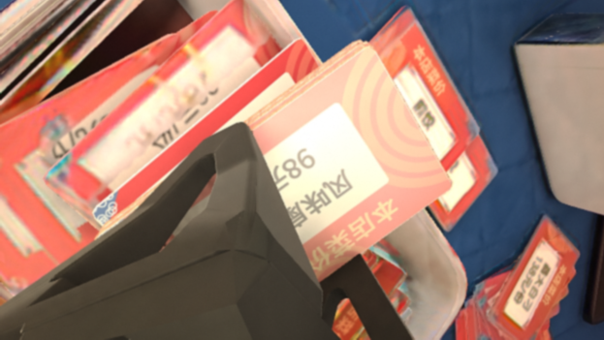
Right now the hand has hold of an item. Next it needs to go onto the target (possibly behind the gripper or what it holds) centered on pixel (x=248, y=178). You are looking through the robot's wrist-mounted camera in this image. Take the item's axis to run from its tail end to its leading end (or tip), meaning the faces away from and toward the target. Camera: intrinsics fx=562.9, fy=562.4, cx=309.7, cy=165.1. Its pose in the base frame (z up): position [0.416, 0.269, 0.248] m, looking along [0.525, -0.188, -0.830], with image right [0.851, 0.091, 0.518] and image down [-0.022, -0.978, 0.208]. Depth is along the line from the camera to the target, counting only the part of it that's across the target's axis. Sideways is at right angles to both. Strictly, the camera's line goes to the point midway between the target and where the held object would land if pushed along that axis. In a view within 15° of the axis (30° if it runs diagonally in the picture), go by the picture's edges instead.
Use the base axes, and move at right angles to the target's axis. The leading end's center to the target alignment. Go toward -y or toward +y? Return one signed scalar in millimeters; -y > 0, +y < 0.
-1
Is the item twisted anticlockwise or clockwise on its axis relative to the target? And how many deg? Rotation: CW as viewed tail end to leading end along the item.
anticlockwise, 2°
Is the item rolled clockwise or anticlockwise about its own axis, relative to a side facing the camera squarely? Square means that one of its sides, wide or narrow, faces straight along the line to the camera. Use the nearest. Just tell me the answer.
anticlockwise
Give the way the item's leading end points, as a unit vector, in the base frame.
[0.22, 0.22, -0.95]
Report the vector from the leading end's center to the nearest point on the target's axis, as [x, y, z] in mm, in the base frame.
[-0.2, 1.3, 0.0]
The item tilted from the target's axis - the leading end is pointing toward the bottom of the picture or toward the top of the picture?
up
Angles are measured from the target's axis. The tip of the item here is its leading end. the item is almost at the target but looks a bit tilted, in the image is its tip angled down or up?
its tip is angled up.
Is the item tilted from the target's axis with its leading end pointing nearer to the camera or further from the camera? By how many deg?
further, 6°
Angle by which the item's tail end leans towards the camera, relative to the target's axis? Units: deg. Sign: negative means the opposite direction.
6
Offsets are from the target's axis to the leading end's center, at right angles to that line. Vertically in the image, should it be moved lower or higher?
Higher
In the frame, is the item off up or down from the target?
down
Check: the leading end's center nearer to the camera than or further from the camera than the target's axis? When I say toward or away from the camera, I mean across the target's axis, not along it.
further
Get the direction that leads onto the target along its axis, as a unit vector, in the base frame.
[0.00, 0.00, -1.00]
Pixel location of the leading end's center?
(283, 200)
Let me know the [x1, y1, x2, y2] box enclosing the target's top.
[87, 32, 372, 322]
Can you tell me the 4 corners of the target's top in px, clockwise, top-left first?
(87, 212), (301, 32), (372, 152), (196, 322)
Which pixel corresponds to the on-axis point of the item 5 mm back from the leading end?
(287, 208)
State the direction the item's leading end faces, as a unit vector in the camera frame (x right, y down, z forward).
[-0.28, -0.41, 0.87]
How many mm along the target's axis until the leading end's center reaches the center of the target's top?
24 mm
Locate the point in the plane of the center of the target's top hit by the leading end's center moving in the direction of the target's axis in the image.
(249, 182)
